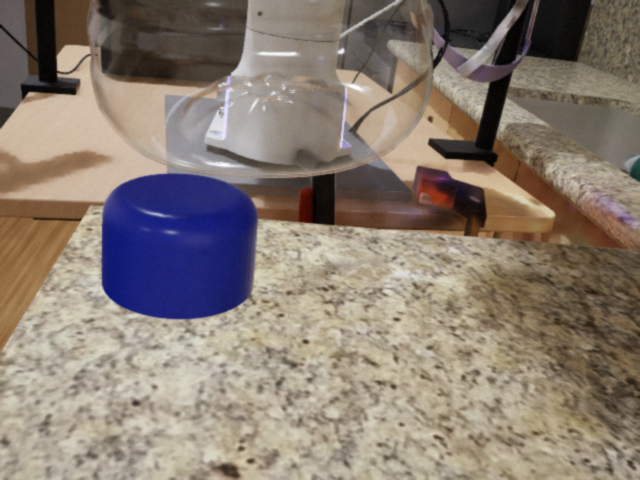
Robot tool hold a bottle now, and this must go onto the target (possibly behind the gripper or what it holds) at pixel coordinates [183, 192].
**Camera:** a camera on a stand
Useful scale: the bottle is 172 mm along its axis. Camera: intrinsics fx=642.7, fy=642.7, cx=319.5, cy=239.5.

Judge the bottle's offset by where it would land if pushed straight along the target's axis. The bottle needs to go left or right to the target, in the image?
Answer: Left
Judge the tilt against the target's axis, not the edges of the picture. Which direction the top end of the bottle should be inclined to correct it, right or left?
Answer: It should be inclined to the right.
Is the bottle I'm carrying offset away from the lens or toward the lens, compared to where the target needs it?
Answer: It's offset away from the lens.
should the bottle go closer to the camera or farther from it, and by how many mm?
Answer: closer to the camera, 6.9 mm
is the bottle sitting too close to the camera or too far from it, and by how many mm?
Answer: too far from the camera, 6.9 mm
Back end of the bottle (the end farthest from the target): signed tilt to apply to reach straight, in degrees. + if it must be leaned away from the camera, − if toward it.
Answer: 10°
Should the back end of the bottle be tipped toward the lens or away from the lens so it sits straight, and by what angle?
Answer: Away from the lens, 10°
